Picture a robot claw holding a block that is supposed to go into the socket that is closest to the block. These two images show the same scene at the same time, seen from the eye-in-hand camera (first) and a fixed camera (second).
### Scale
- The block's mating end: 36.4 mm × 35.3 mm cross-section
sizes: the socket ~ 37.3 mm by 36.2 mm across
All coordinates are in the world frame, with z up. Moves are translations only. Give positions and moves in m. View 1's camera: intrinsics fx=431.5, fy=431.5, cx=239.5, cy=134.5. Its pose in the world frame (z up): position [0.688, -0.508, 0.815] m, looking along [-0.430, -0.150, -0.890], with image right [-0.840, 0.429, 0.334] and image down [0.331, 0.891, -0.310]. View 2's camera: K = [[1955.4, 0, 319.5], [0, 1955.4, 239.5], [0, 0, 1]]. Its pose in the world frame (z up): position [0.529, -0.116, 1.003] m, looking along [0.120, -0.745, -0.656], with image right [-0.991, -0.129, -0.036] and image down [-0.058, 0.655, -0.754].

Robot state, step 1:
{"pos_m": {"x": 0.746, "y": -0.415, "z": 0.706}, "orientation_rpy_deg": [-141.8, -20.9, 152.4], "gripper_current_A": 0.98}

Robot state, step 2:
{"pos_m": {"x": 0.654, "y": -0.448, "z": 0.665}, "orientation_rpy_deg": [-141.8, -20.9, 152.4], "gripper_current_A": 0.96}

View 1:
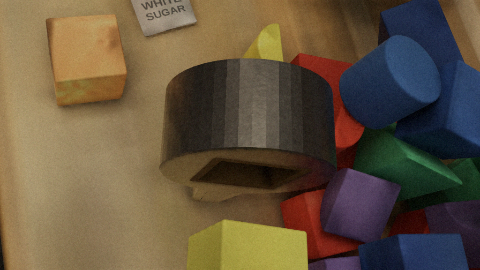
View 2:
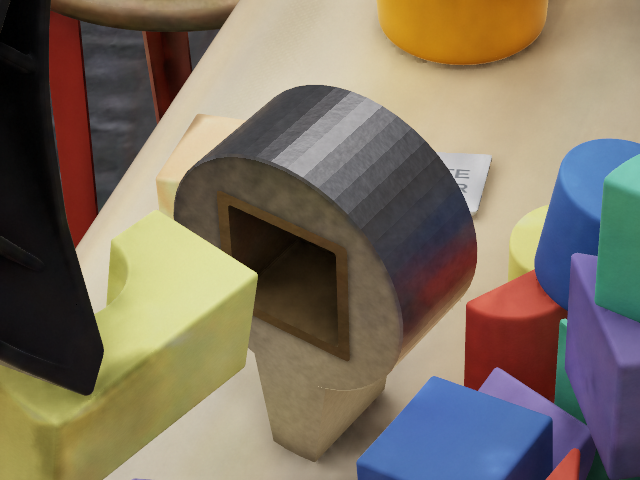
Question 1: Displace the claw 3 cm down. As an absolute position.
{"x": 0.654, "y": -0.448, "z": 0.635}
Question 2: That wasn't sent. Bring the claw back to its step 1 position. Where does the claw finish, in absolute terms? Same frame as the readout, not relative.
{"x": 0.746, "y": -0.415, "z": 0.706}
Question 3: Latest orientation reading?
[-141.8, -20.9, 152.4]
